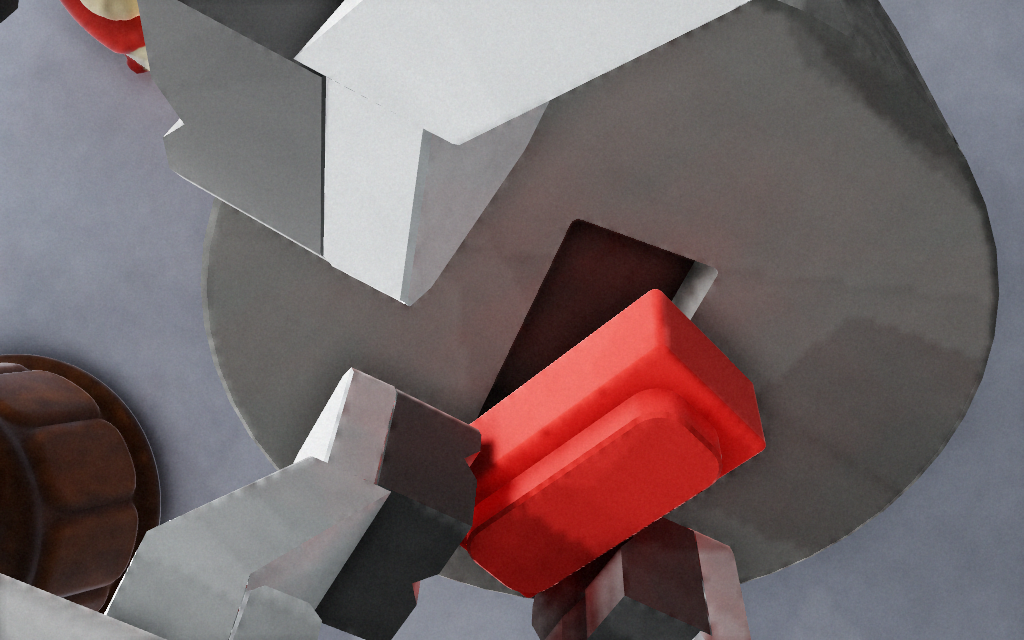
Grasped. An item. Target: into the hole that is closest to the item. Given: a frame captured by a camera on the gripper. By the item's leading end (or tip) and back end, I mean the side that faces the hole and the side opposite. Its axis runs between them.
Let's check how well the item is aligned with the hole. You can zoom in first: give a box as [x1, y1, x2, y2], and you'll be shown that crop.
[230, 60, 810, 640]
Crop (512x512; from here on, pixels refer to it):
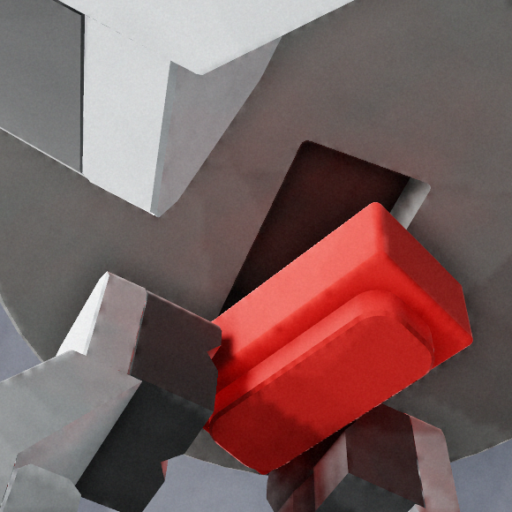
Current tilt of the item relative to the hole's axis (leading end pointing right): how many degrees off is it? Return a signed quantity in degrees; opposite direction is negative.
-1
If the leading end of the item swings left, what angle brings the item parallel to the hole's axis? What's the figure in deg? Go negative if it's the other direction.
-1
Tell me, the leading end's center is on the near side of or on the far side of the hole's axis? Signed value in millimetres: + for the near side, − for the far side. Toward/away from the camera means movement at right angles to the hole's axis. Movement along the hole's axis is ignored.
-0.6
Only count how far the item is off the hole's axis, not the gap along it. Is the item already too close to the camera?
No
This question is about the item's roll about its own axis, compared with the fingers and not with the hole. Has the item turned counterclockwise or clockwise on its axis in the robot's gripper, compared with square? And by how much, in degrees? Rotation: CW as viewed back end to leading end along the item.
17° clockwise
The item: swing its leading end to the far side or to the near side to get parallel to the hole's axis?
Near side
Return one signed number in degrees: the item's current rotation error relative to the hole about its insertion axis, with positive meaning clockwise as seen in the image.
26
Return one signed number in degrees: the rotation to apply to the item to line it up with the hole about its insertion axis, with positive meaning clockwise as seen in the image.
-26
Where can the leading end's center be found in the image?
(316, 317)
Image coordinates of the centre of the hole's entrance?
(316, 259)
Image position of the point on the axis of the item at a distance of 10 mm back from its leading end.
(317, 372)
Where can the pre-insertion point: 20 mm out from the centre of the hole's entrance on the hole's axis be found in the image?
(313, 371)
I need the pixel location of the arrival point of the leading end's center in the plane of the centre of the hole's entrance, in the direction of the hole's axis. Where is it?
(318, 263)
